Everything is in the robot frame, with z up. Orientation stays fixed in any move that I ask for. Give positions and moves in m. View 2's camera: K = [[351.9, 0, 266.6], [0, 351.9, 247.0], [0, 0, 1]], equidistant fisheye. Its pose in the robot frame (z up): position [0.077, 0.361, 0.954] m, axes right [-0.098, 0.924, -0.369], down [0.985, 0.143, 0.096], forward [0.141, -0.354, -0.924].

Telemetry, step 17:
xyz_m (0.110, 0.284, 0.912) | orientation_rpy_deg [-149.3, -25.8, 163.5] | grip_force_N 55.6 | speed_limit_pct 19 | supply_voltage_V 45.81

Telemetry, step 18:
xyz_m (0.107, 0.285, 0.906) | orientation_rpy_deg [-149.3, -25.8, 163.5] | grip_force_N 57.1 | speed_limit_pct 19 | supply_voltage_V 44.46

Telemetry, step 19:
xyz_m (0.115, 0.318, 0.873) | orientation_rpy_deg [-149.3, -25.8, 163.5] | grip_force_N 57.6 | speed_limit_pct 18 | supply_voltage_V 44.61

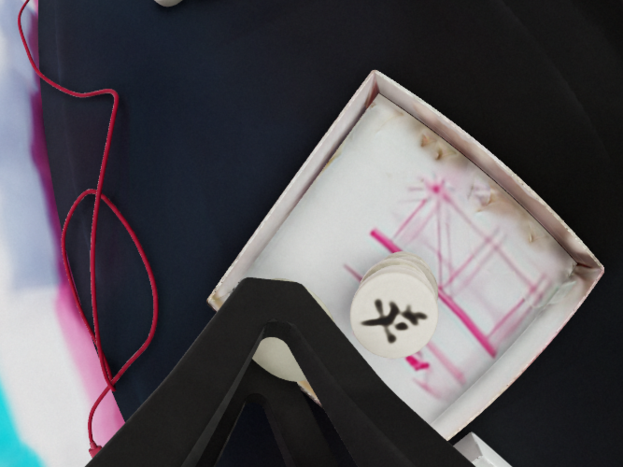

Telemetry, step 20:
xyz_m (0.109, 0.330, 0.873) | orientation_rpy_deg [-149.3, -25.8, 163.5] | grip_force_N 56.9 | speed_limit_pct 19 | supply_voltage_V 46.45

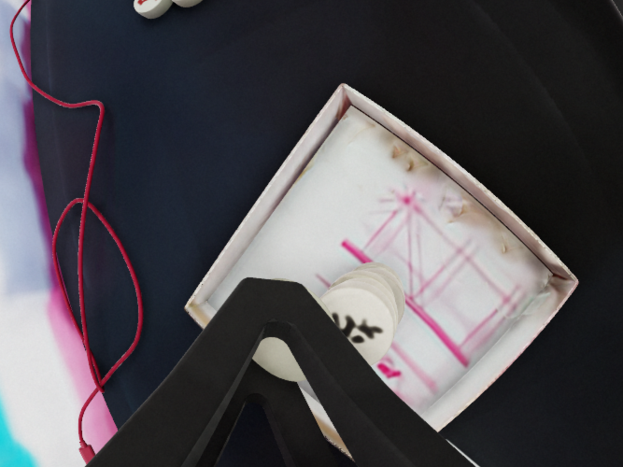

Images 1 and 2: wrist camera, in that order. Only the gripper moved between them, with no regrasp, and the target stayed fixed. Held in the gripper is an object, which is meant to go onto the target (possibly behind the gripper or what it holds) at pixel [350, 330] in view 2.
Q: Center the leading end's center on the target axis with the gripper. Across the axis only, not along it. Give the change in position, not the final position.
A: (0.005, 0.014, 0.000)
